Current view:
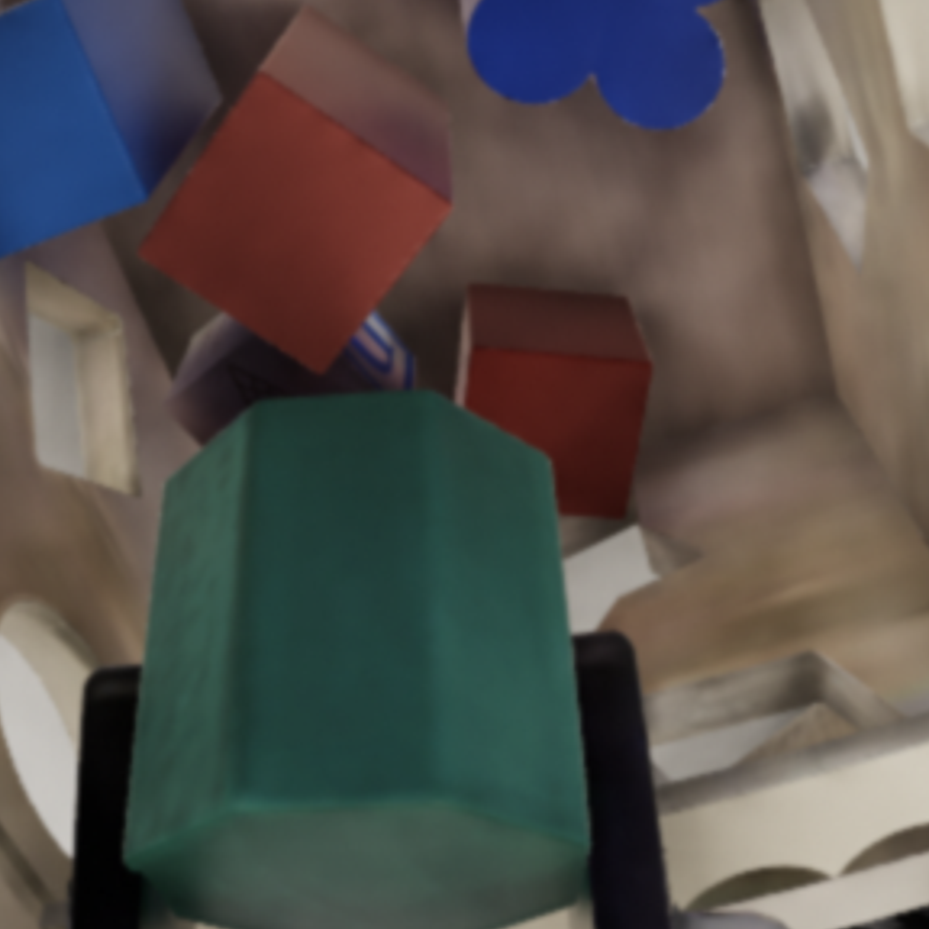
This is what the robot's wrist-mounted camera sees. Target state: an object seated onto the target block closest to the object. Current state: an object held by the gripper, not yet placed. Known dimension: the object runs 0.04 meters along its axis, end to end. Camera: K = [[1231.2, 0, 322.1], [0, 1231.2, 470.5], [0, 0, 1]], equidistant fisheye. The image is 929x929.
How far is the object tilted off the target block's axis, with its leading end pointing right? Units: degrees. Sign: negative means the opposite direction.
-8
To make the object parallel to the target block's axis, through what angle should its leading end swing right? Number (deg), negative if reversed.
8
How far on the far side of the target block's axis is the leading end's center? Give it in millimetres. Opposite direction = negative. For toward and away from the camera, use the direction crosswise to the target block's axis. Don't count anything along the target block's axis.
14.6
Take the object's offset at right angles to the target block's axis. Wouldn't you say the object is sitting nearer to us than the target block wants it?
No
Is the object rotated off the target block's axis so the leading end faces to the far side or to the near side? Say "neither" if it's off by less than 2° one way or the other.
near side
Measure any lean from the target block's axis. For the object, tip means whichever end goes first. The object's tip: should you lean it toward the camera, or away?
away
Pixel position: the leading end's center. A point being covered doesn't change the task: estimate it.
[362, 515]
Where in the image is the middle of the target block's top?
[290, 230]
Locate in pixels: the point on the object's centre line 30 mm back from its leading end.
[361, 787]
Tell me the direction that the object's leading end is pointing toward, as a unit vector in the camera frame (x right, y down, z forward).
[0.02, -0.79, 0.62]
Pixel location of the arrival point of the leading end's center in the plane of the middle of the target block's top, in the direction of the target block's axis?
[379, 357]
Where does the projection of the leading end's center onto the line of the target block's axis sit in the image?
[246, 358]
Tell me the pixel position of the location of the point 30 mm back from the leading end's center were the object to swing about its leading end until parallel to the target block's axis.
[340, 707]
